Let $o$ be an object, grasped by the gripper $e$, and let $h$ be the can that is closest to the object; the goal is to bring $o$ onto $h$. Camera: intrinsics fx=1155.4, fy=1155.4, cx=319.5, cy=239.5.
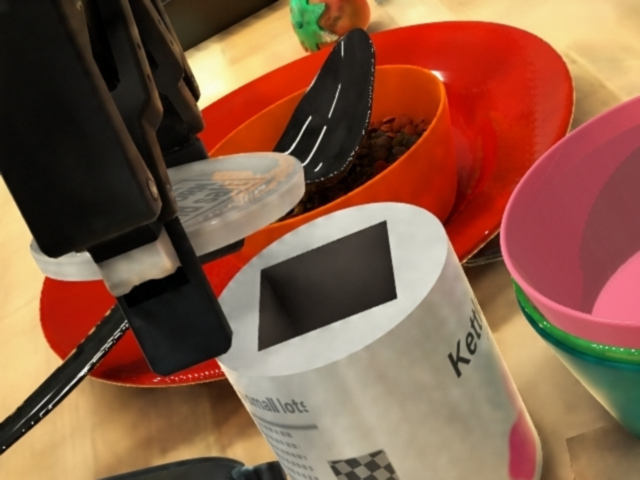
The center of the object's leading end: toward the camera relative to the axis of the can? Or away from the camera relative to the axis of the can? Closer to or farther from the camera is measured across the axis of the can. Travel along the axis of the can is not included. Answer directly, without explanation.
away
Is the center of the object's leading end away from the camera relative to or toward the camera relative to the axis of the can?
away
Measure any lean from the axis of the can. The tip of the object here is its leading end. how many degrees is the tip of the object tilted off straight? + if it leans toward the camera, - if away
+11°
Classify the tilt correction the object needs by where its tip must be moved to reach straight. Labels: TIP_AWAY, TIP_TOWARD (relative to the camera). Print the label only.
TIP_AWAY
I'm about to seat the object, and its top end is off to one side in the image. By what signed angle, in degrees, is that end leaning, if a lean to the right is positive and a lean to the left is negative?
13°
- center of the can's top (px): x=324, y=283
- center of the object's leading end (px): x=173, y=224
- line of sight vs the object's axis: 75 degrees
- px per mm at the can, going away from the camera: 1.8
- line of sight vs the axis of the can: 59 degrees
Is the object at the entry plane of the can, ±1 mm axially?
no
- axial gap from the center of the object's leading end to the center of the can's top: 31.8 mm
